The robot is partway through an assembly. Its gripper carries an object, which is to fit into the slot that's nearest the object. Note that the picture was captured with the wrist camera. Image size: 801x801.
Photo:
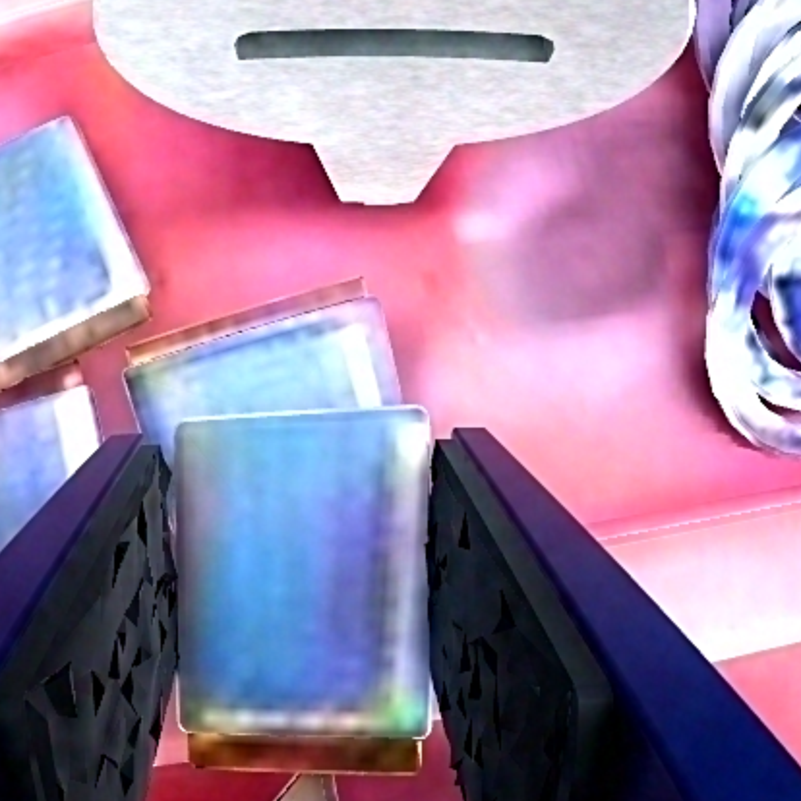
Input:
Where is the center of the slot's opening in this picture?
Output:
x=396, y=43
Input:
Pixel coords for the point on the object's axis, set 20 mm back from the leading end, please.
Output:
x=305, y=592
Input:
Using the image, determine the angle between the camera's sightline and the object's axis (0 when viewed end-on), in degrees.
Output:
85
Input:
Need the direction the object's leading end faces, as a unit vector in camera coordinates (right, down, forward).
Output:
[-0.01, -1.00, -0.09]
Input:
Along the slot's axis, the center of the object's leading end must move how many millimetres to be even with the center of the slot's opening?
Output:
33 mm
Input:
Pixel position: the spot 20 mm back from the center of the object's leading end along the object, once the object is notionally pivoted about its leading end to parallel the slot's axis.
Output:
x=304, y=592
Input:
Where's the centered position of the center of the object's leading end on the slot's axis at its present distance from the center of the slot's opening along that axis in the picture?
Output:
x=406, y=387
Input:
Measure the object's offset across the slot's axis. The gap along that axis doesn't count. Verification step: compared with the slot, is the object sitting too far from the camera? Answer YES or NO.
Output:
YES
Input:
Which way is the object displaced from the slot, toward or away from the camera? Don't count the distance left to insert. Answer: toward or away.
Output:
away
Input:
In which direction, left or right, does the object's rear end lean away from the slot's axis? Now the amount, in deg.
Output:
0°
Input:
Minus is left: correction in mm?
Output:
10 mm
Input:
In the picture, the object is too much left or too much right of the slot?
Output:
Too much left
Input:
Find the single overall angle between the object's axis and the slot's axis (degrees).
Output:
0
